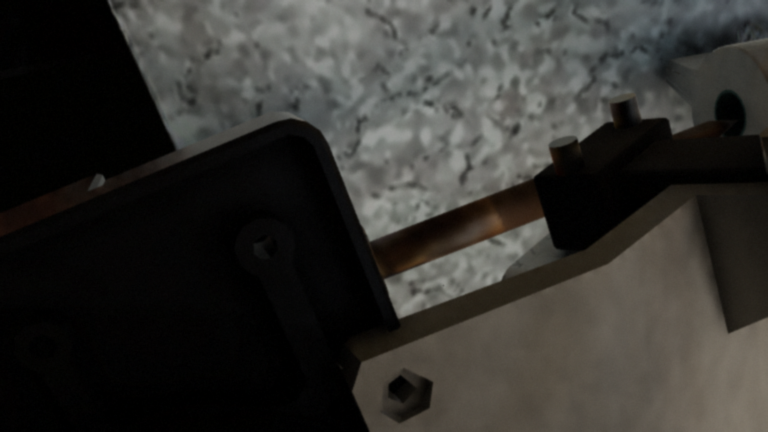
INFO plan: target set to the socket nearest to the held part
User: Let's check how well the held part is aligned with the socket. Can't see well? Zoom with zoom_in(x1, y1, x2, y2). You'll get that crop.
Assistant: zoom_in(648, 50, 768, 170)
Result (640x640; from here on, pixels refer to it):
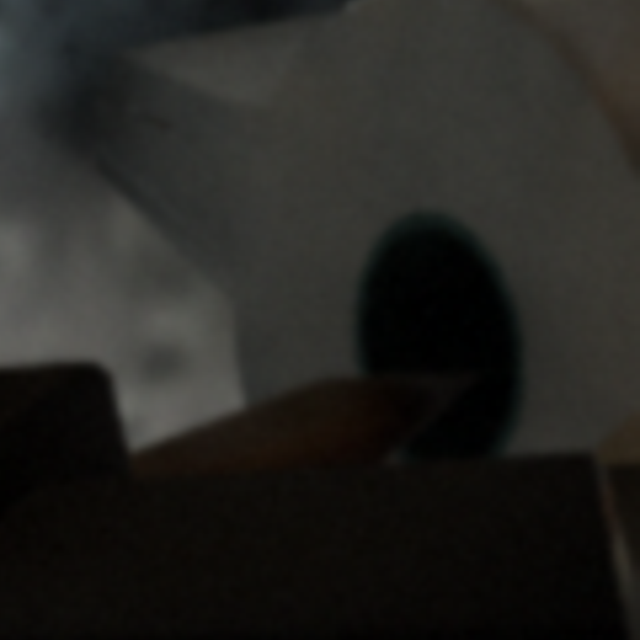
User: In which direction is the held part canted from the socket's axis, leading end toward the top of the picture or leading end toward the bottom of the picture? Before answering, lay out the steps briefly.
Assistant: Leading end at (483, 374)
10 mm back along its center line: (280, 452)
If it were straight, that would be at (277, 414)
The difference has a component of 38.5 px toward the bottom of the picture
At about 22.26 px/mm, that's 38.5 / 22.26 = 1.7 mm
Its back end leans asin(1.7 / 10) = 10° that way, so its leading end points toward the top of the picture
Final answer: Up
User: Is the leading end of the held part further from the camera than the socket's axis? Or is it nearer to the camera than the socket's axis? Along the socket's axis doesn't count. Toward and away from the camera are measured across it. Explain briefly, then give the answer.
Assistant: Leading end at (483, 374), socket at (436, 349)
Gap along the axis ≈ 1.3 mm
Pushed straight in, it lands at (510, 369)
Its miss has a component of 69.1 px nearer to the camera
Scale that way ≈ 13.41 px/mm
Offset = 69.1 / 13.41 = 5.2 mm
Final answer: Nearer
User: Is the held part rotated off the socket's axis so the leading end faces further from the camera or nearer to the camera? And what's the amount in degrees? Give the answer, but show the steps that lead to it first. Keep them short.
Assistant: If it were straight, the held part would be seen about 57° from end-on
It's seen about 61° from end-on
Its back end leans 61 - 57 = 4° further from the camera, so its leading end points nearer to the camera
Final answer: Nearer, 4 degrees
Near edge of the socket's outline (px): (512, 334)
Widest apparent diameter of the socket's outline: 244 px
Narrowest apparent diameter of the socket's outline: 148 px
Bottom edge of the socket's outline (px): (457, 472)
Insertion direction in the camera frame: [0.97, -0.19, 0.11]
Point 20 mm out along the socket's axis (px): (35, 427)
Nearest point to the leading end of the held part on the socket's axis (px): (410, 354)
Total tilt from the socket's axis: 11 degrees
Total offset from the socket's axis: 5.4 mm
